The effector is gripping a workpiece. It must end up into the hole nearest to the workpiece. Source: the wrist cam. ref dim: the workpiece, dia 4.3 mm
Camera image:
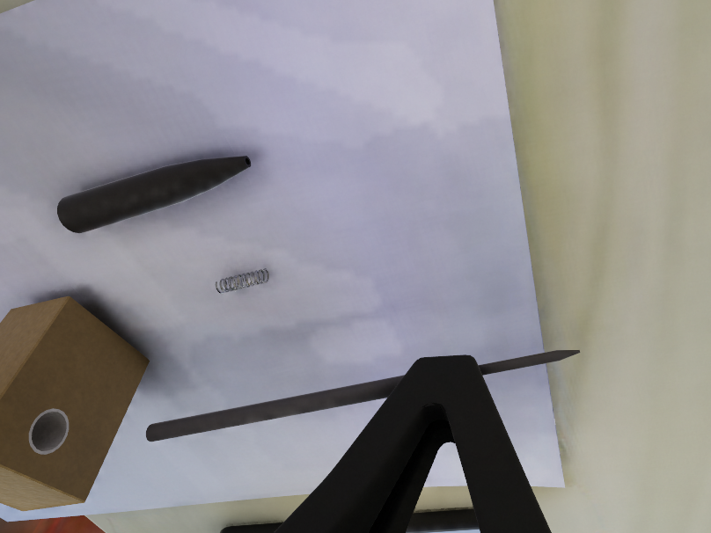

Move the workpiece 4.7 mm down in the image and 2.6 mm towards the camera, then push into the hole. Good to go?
Not yet. That move goes the wrong way. Move the workpiece 4.7 mm up in the image and 2.6 mm towards the camera. Then guide it straight in.

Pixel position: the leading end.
(152, 432)

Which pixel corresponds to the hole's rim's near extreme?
(31, 433)

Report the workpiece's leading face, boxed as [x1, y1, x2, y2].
[145, 423, 158, 441]

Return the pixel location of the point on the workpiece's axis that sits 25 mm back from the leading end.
(237, 416)

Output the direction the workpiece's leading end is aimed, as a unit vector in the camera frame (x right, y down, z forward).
[-0.96, 0.24, 0.14]

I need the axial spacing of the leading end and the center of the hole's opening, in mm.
30.1

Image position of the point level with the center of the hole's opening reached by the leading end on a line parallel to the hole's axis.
(56, 448)

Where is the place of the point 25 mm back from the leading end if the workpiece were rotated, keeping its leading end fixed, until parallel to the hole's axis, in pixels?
(237, 418)
